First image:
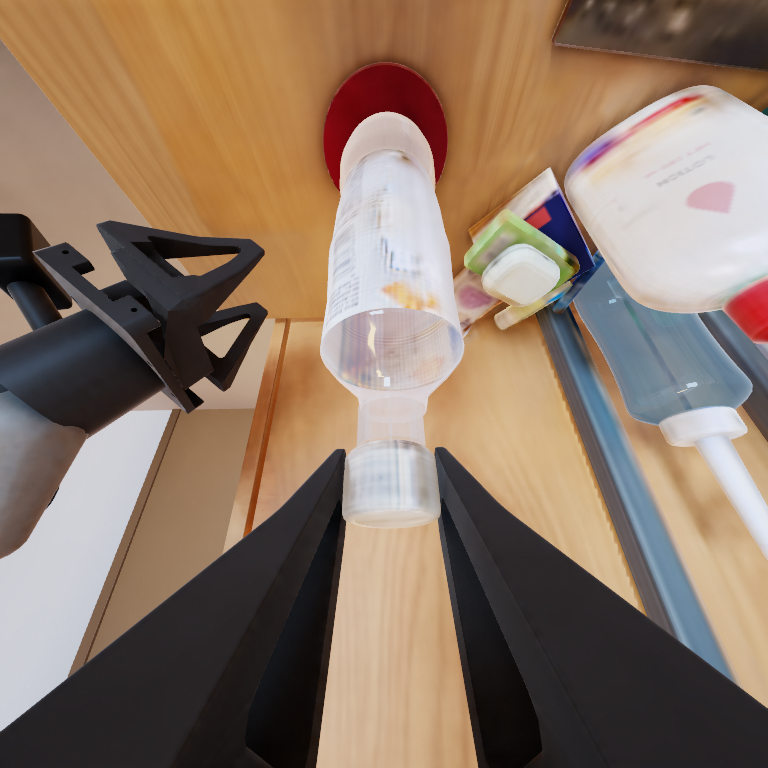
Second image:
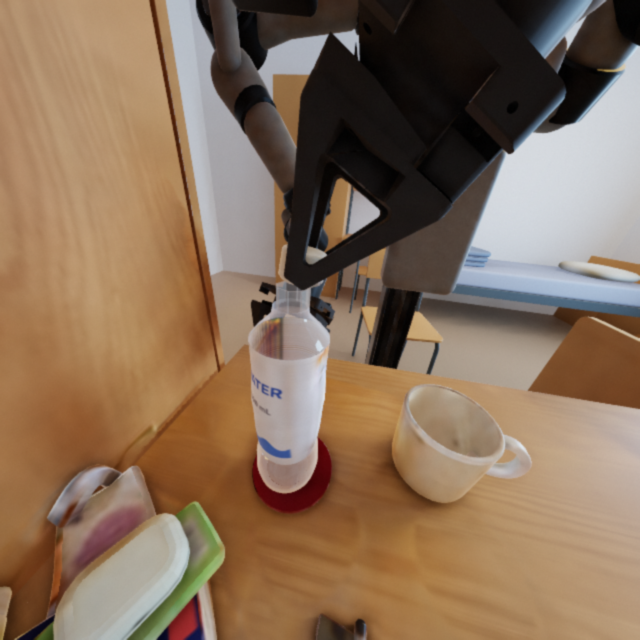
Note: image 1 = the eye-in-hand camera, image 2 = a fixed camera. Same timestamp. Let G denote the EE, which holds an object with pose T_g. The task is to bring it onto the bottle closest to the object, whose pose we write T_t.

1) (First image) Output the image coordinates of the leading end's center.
(389, 456)
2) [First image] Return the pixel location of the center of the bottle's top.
(390, 446)
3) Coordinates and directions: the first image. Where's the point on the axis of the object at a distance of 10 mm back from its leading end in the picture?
(390, 487)
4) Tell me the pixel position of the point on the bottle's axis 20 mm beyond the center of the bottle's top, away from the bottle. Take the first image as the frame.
(392, 507)
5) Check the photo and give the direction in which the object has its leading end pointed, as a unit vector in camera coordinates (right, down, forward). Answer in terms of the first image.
[-0.01, -0.80, 0.60]
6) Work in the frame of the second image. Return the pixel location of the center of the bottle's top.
(293, 285)
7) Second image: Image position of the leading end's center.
(300, 279)
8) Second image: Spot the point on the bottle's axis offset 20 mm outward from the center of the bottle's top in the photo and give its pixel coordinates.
(293, 255)
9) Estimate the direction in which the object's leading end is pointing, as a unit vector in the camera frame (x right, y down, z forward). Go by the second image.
[-0.22, 0.85, 0.48]
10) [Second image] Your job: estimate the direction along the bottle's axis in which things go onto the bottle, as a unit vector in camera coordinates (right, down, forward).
[-0.08, 0.89, 0.46]
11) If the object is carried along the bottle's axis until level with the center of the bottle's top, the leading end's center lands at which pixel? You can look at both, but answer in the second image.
(300, 286)
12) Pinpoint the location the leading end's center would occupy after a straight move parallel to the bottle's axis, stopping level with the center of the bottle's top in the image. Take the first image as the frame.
(389, 442)
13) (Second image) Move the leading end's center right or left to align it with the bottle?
left
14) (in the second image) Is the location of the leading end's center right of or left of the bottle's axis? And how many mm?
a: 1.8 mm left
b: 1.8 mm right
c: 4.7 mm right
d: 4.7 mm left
c
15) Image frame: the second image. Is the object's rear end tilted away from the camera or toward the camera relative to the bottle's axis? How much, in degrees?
3 degrees toward
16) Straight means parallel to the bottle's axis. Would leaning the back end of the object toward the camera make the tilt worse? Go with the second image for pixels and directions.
Yes
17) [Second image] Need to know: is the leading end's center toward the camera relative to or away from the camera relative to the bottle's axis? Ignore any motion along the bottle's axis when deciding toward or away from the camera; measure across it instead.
toward
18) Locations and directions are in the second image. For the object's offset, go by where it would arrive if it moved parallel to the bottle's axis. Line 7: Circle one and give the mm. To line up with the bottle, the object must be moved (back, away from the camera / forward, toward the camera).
Back, away from the camera, 0.9 mm
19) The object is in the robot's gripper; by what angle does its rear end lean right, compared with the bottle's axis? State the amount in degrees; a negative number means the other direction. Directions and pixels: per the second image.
+8
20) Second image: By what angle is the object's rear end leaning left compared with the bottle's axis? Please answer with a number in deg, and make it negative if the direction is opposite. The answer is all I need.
-8
